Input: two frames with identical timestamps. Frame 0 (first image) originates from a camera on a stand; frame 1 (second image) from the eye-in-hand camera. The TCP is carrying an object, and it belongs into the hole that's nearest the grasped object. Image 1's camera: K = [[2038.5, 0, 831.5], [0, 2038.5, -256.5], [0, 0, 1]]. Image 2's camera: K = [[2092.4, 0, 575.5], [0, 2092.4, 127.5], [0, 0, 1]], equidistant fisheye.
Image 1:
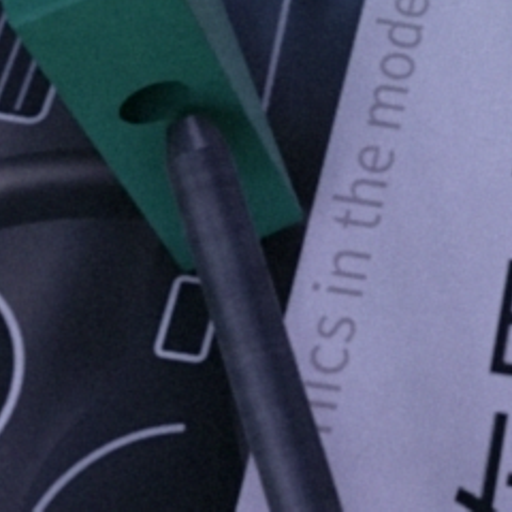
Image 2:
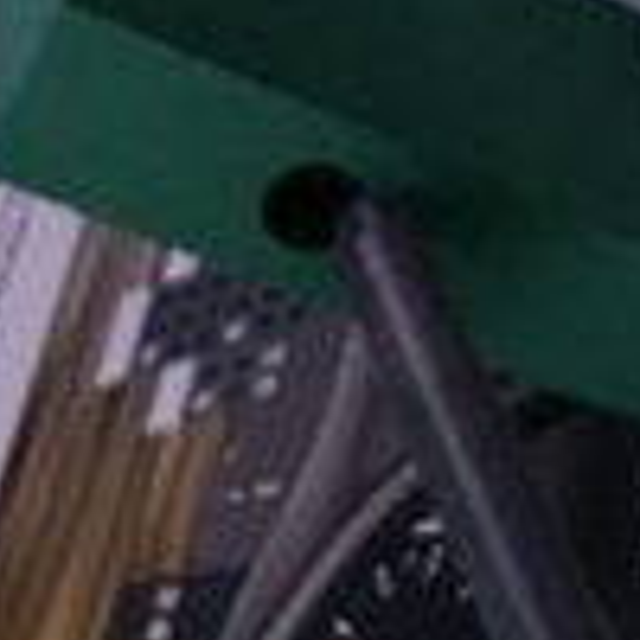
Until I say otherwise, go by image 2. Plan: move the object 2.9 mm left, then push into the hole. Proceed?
Not yet. Tilt the object's rear end 8.1° left and 11.3° to the near side, pivoting on its leading end. Then make that move, and slide it straight in.
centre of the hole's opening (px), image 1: [155, 102]
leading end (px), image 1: [186, 123]
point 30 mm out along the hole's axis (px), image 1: [252, 385]
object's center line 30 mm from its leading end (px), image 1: [281, 430]
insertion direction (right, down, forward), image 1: [-0.45, -0.72, 0.52]
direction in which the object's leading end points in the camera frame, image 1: [-0.39, -0.86, 0.34]
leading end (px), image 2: [364, 218]
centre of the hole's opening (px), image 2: [314, 208]
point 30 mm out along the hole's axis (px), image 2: [385, 546]
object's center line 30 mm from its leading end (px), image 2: [536, 606]
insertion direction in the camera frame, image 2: [-0.22, -0.56, 0.80]
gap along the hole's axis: 2.1 mm
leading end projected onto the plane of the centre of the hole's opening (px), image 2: [359, 199]
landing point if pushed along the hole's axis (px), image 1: [180, 105]
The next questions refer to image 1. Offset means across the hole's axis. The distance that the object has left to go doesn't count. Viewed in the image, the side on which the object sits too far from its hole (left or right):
Right
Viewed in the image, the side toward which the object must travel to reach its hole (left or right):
Left
